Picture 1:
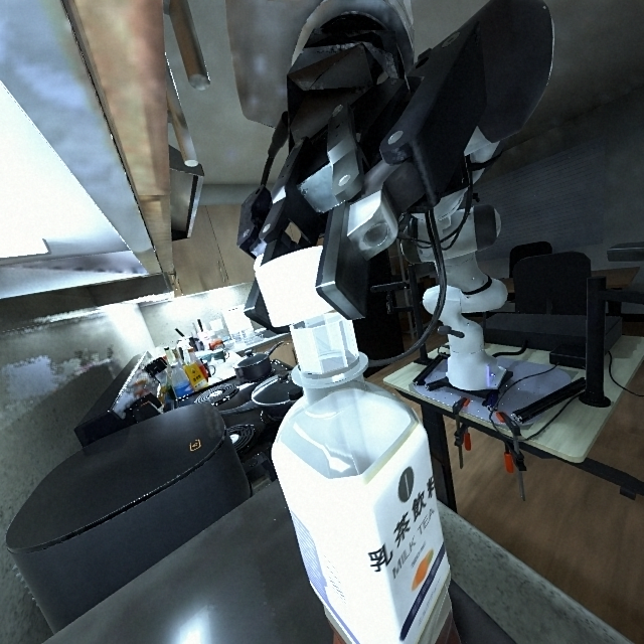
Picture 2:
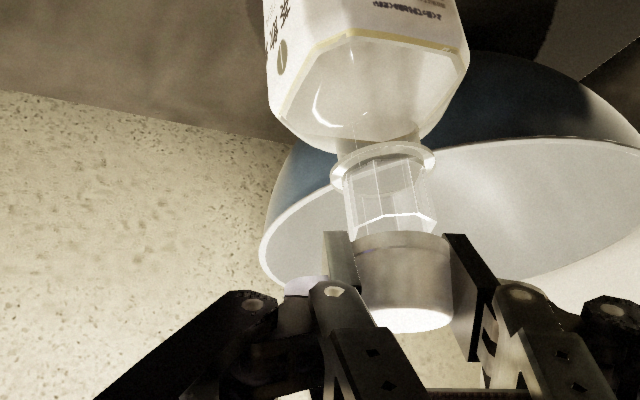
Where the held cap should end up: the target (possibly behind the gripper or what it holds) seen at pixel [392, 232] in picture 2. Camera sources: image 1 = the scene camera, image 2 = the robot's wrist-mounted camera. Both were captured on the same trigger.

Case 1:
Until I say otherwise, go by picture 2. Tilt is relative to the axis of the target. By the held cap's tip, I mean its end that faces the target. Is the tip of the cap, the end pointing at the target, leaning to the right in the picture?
Yes

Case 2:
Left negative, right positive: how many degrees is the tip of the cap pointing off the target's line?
6°

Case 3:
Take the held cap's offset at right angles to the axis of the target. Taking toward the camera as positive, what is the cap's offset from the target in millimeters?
-4.7 mm
